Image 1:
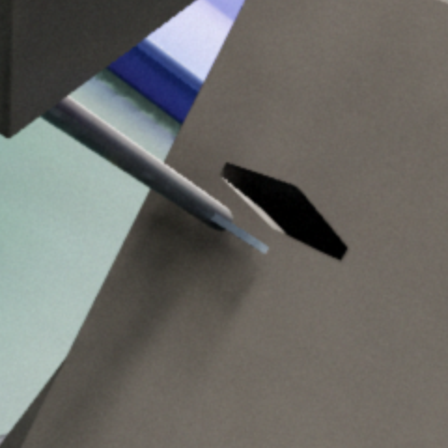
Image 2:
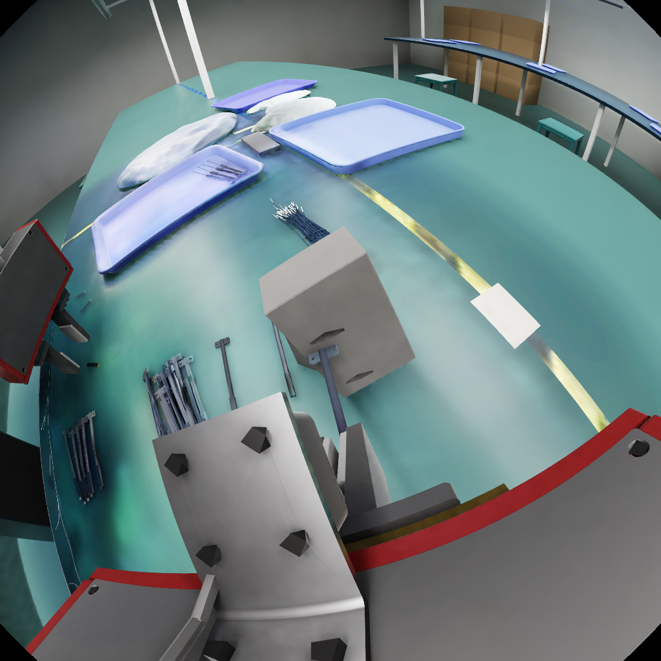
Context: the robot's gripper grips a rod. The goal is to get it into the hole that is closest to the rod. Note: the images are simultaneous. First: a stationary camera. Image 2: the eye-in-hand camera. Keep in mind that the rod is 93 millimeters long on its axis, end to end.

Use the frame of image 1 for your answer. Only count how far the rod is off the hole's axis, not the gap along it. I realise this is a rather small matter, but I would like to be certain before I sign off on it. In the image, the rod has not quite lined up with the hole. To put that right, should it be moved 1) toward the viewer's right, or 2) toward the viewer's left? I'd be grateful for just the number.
1
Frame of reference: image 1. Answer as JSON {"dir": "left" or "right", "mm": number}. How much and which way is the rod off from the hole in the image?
{"dir": "left", "mm": 9}
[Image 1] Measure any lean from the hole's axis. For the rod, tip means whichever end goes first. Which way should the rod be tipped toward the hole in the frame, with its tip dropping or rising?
rising
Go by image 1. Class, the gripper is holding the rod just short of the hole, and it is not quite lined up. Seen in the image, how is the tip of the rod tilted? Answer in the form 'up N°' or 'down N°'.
down 2°
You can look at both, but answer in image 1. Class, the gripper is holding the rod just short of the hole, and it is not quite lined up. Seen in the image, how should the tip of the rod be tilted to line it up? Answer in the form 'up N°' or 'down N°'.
up 2°
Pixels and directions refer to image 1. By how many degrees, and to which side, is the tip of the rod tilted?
3° to the right
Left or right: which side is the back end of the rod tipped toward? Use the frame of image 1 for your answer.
Left
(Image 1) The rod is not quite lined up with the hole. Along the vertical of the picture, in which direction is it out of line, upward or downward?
Downward
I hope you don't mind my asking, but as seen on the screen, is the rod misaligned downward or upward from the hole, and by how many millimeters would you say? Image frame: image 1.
Downward, 1 mm
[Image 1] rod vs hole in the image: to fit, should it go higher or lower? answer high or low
high
